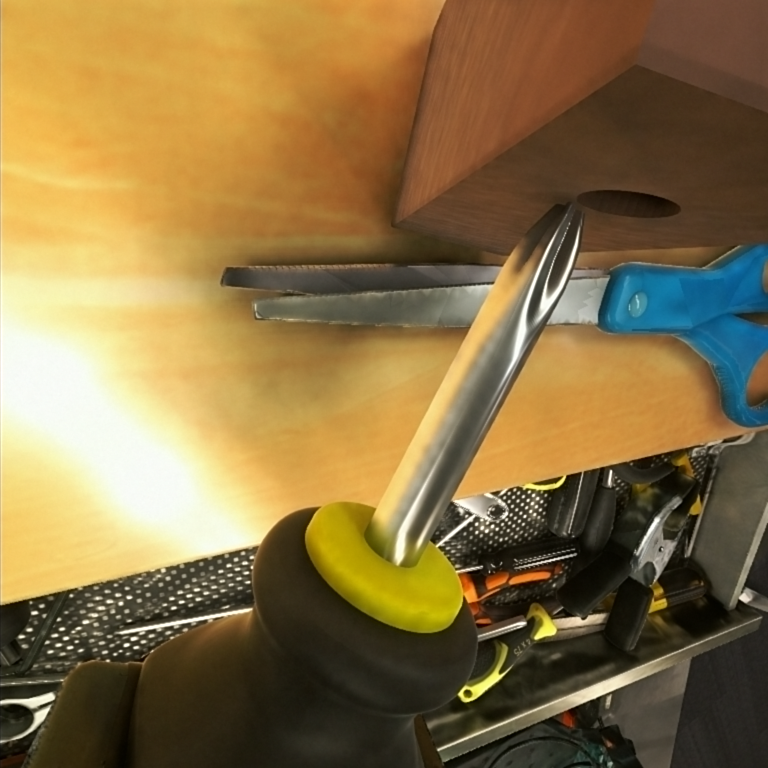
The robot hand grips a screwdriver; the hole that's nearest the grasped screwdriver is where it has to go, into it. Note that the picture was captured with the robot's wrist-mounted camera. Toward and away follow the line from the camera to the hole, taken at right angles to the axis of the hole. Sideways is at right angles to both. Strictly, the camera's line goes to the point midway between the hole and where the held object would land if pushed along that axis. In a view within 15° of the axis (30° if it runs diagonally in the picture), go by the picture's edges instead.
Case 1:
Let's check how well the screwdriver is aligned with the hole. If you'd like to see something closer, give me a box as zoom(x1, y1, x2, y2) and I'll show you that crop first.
zoom(358, 120, 768, 530)
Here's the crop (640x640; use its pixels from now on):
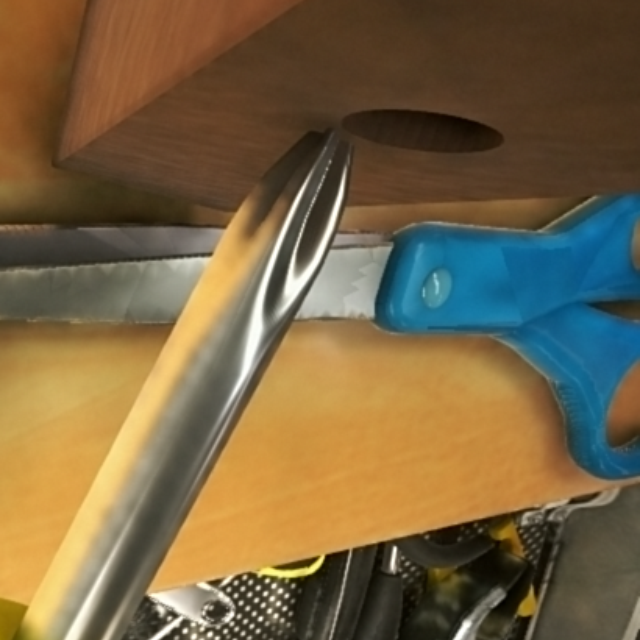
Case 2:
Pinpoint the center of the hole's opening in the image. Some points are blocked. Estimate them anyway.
(417, 132)
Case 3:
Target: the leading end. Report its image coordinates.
(330, 139)
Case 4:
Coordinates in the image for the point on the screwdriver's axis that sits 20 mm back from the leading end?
(170, 437)
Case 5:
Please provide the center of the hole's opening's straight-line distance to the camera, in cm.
4.2 cm
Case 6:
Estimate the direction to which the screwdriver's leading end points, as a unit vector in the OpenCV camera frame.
[0.45, -0.89, -0.10]
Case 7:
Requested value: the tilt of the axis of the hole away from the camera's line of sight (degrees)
76°
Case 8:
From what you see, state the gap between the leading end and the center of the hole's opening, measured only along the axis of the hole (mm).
1 mm
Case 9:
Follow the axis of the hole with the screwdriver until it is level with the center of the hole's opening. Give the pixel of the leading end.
(334, 129)
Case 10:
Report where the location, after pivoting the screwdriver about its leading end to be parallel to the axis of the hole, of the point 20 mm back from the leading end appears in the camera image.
(229, 452)
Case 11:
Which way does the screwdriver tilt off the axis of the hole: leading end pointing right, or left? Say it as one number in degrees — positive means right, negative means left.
10
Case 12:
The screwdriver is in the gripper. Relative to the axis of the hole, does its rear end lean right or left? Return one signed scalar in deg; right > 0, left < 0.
-10
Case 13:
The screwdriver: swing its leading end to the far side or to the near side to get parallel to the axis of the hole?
Near side
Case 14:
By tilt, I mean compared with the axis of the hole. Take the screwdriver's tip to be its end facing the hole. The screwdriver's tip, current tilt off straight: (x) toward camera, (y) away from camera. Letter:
y
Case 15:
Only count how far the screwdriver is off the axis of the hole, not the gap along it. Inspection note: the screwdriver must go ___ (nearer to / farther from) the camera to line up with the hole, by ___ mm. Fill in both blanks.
Nearer to, 2 mm
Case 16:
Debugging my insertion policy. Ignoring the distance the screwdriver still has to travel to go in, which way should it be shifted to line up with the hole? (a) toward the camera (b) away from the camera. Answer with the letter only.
a
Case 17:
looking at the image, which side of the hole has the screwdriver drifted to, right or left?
left
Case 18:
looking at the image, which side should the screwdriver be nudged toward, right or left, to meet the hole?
right
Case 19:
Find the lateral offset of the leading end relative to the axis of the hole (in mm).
5 mm
